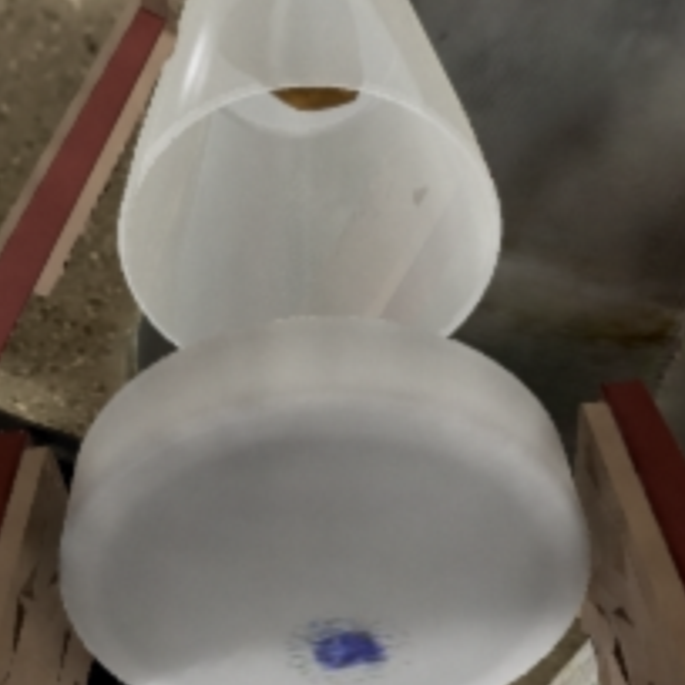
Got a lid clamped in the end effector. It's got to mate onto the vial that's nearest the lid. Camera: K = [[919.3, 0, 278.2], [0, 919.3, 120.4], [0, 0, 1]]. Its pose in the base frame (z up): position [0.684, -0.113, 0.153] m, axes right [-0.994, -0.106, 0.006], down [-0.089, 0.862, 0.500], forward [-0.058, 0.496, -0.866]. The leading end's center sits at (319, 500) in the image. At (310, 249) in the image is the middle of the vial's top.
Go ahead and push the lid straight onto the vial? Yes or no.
No. Move the lid 12 mm closer to the camera. Then slide it straight on.
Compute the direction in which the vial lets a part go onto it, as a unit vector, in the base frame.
[0.00, 0.00, -1.00]
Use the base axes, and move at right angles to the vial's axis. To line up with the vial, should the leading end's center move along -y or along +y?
-y
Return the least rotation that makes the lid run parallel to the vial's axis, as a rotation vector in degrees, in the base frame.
[-1, 0, 0]
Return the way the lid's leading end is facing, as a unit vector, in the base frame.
[0.00, 0.02, -1.00]
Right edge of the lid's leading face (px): (564, 488)
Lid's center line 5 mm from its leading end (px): (322, 550)
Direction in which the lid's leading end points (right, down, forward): [-0.01, -0.48, 0.88]
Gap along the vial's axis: 21 mm
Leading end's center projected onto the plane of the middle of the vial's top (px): (310, 333)
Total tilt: 1°
